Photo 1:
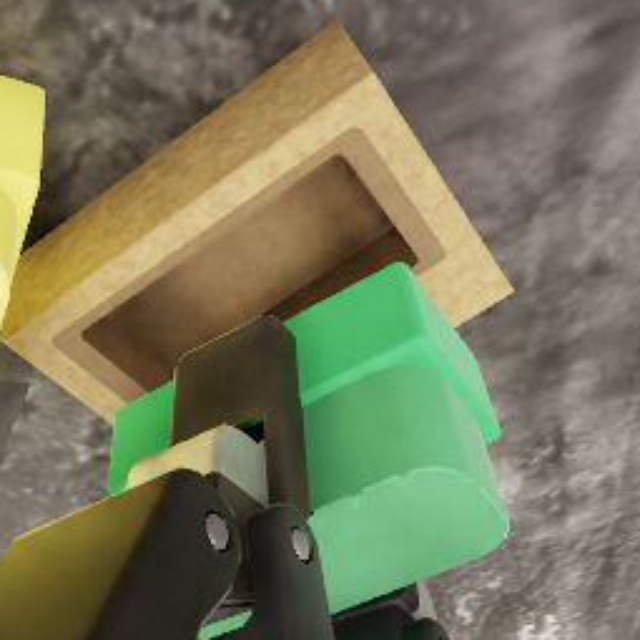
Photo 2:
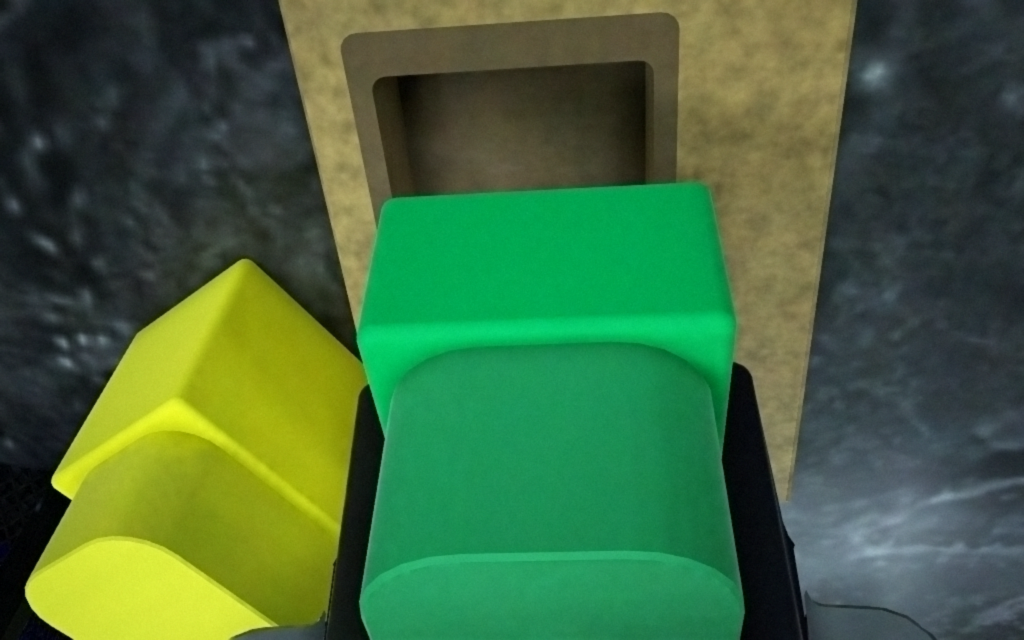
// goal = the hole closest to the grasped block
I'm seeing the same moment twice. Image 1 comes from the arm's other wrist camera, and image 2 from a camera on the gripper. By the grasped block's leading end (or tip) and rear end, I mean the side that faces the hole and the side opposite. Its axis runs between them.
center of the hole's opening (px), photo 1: [251, 297]
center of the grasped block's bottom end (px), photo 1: [293, 386]
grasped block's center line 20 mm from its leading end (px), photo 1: [304, 473]
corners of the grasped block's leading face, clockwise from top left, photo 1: [110, 412], [401, 257], [478, 360], [208, 487]
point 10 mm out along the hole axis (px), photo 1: [259, 327]
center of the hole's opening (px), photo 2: [530, 292]
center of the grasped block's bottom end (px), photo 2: [559, 404]
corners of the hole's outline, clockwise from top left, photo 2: [369, 77], [654, 59], [651, 454], [441, 460]
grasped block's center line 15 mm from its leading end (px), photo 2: [560, 511]
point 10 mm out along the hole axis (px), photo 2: [528, 336]
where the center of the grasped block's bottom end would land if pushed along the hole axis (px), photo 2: [561, 281]
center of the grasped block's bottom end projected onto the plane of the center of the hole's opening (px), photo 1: [269, 305]
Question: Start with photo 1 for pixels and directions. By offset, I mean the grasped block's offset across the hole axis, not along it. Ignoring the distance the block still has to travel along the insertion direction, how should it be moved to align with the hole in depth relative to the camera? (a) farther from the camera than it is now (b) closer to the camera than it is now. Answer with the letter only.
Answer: b
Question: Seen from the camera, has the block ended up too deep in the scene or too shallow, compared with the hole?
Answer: Too deep
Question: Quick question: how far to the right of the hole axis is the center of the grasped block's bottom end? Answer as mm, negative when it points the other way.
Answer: 3.3
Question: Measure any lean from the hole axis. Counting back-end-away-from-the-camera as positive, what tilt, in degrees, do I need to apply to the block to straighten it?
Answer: -3 degrees
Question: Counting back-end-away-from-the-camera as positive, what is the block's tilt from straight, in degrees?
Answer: 3 degrees
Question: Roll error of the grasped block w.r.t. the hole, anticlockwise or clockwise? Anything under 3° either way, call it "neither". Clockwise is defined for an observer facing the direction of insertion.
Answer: neither
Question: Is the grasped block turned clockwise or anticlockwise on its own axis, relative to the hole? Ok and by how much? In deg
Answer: 0°
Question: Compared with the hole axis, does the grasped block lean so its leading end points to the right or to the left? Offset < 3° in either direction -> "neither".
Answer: right
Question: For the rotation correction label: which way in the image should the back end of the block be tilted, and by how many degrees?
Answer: Right, 7°
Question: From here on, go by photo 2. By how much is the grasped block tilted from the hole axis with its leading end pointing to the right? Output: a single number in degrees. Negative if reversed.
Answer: -1
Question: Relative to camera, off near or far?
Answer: Near
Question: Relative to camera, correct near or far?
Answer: Far
